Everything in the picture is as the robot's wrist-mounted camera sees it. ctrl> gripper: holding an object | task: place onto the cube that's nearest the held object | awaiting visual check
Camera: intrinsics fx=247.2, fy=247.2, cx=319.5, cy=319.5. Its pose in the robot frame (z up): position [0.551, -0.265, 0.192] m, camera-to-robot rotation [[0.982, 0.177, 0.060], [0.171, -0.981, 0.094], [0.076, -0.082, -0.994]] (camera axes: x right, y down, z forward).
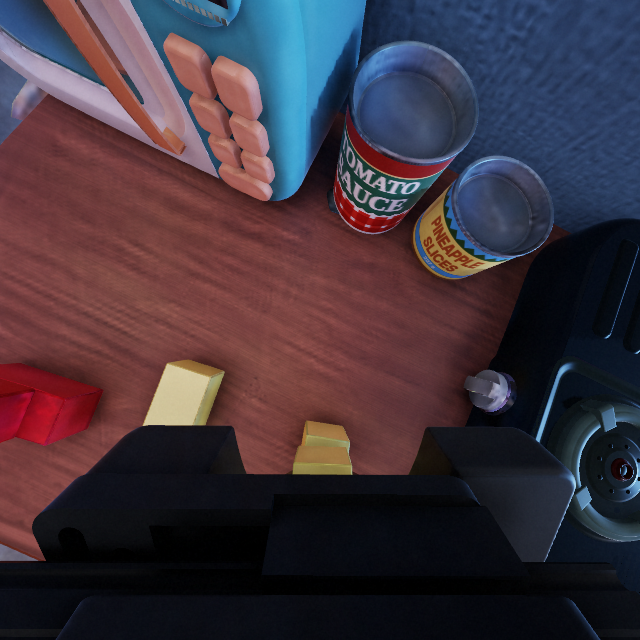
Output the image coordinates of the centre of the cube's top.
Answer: (324, 462)

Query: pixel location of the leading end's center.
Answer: (321, 471)

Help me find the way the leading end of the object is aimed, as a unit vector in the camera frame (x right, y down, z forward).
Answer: [0.00, 0.19, 0.98]

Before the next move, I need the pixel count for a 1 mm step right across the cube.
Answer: 1.6

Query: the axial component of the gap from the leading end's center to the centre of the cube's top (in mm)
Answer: 5.4

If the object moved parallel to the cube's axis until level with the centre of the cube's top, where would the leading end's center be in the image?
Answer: (320, 466)

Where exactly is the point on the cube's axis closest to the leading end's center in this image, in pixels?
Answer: (325, 466)

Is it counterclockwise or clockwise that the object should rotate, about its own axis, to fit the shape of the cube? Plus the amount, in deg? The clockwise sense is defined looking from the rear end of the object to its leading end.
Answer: 8° clockwise

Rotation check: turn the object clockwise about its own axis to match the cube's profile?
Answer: Yes

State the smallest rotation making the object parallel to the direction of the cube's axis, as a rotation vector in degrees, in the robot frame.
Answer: [6, 5, 0]

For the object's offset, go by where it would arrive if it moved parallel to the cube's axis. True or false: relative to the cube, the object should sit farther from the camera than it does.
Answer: False

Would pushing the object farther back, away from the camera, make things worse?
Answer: Yes

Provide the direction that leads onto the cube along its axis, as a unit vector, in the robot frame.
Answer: [0.00, 0.00, -1.00]

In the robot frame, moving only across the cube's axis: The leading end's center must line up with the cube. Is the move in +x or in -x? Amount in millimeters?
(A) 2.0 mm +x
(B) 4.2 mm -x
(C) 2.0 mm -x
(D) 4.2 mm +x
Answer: A

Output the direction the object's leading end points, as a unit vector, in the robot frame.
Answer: [0.09, -0.10, -0.99]

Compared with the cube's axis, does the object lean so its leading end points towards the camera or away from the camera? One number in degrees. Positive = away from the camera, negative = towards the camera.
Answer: 7
